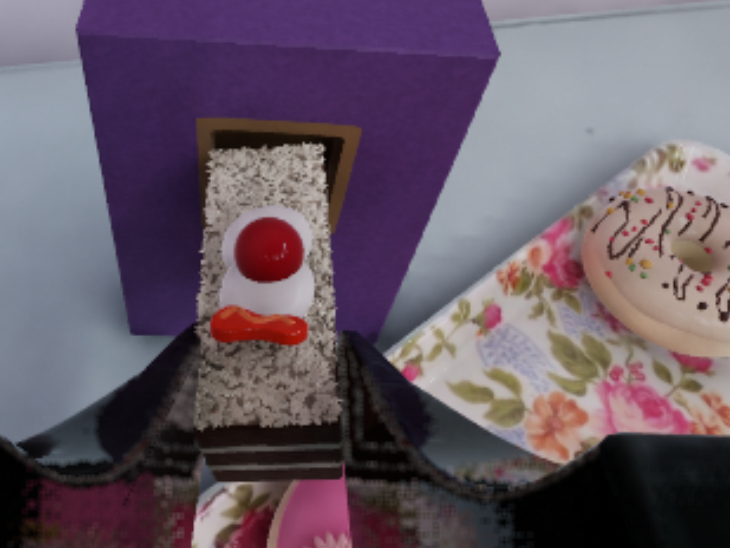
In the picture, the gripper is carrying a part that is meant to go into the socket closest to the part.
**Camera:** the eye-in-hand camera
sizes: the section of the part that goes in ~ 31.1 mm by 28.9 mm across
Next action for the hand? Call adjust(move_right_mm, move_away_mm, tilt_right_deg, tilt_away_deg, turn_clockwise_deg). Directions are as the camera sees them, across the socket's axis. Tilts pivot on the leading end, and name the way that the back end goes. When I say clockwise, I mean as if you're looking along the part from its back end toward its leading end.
adjust(0.5, -0.1, 0, 1, 10)

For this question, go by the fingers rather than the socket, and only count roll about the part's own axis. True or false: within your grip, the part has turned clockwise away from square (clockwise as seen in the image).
False

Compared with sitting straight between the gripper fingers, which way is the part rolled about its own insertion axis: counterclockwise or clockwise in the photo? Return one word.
counterclockwise

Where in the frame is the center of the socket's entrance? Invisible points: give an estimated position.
(272, 181)

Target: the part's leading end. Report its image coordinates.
(270, 185)

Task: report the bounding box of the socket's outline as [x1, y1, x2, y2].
[210, 129, 345, 225]

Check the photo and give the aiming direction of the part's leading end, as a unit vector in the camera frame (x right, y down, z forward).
[0.01, -0.78, 0.62]

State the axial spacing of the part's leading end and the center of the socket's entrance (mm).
1.4 mm

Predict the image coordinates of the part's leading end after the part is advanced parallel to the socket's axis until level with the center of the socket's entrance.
(270, 181)

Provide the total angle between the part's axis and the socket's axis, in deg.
1°

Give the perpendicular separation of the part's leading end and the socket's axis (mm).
0.5 mm
